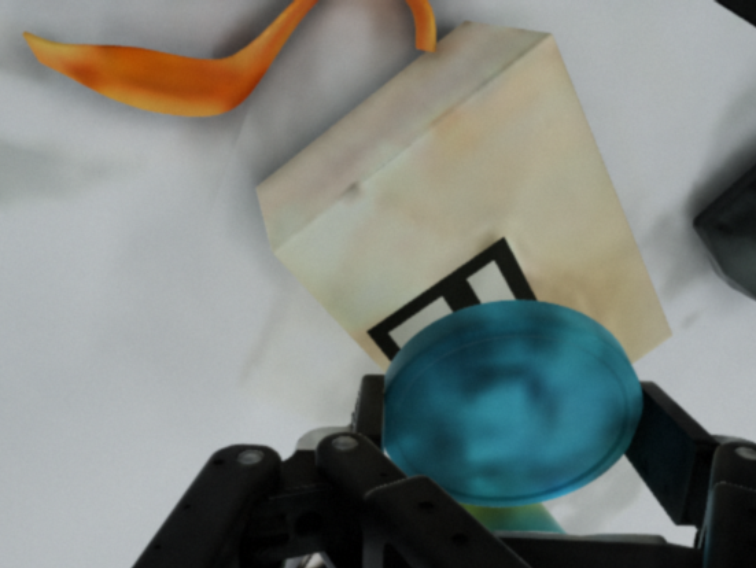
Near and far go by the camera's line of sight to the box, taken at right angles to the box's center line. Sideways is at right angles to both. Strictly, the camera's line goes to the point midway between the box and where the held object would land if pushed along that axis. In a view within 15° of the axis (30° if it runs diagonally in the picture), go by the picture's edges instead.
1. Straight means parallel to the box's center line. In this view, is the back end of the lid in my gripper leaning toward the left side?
Yes

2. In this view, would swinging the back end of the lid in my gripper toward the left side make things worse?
Yes

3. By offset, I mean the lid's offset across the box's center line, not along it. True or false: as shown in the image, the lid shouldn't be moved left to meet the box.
True

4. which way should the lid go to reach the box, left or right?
right

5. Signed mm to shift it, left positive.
-21.0 mm
